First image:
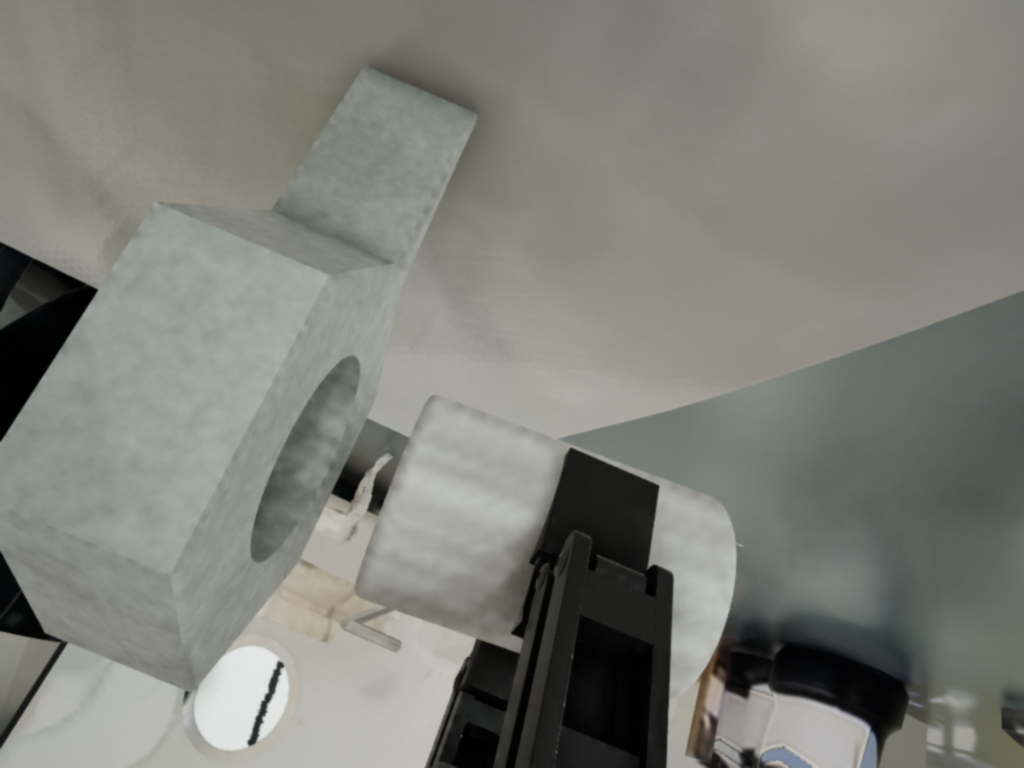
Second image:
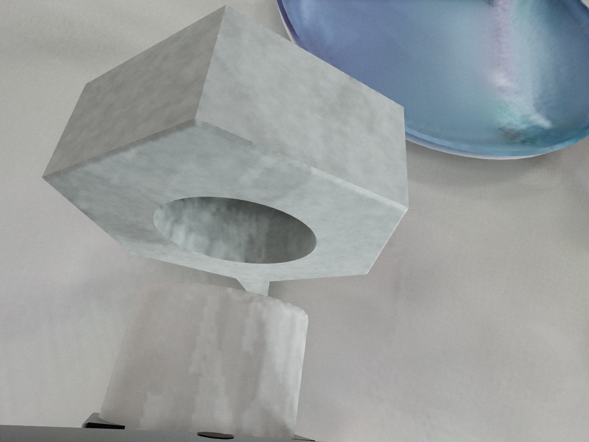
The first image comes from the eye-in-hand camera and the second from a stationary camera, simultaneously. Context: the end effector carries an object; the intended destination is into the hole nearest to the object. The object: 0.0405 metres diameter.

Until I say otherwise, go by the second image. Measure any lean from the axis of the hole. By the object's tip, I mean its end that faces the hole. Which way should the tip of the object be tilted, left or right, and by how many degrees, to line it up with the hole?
Left, 2 degrees

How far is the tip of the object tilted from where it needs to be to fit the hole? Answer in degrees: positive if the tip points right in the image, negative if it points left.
+2°

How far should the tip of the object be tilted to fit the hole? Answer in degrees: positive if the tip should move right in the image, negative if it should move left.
-2°

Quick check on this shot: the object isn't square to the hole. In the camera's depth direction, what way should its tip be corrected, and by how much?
Away from the camera, 3°
